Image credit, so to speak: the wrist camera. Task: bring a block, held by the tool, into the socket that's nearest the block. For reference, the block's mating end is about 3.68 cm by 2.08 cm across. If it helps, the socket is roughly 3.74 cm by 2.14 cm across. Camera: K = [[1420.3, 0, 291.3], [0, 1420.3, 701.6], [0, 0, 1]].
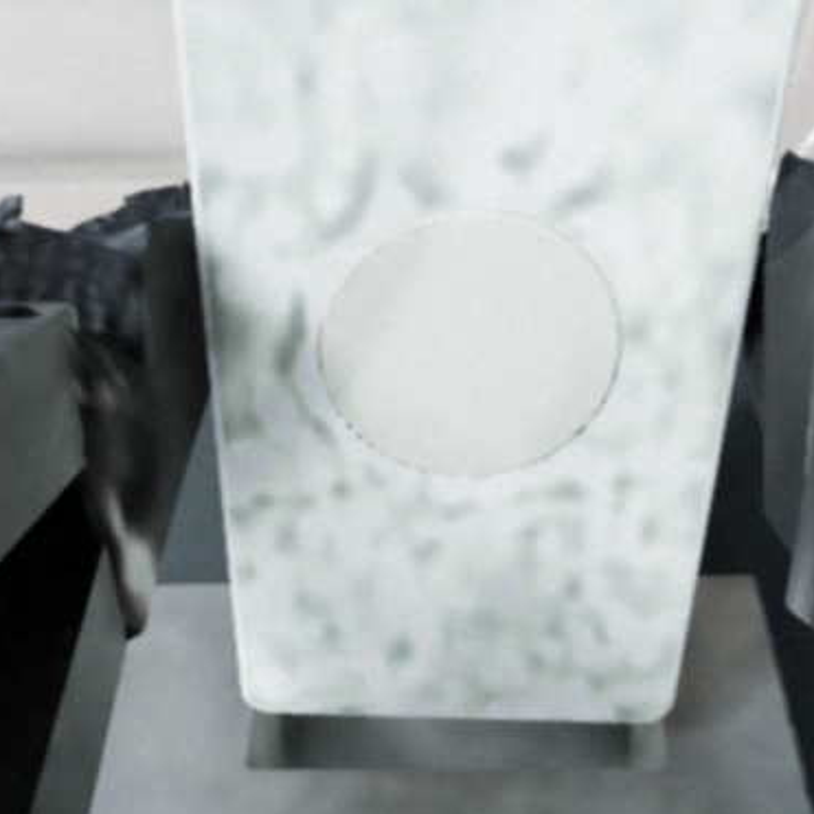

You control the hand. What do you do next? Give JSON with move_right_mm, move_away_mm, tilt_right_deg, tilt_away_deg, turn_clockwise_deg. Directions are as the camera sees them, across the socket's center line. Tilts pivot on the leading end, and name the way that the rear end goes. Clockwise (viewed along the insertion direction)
{"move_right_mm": -0.3, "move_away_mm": -0.2, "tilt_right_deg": -1, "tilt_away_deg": 1, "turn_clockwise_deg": -2}
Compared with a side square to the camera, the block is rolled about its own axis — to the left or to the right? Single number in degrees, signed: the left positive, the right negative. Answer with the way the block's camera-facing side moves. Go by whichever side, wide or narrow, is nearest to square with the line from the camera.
0
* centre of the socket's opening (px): (453, 686)
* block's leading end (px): (455, 639)
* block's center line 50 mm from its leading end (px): (468, 86)
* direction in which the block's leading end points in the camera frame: [0.07, 0.70, 0.71]
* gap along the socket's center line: 5.7 mm
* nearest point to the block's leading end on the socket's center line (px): (453, 640)
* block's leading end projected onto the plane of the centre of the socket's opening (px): (456, 685)
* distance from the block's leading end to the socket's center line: 0.3 mm
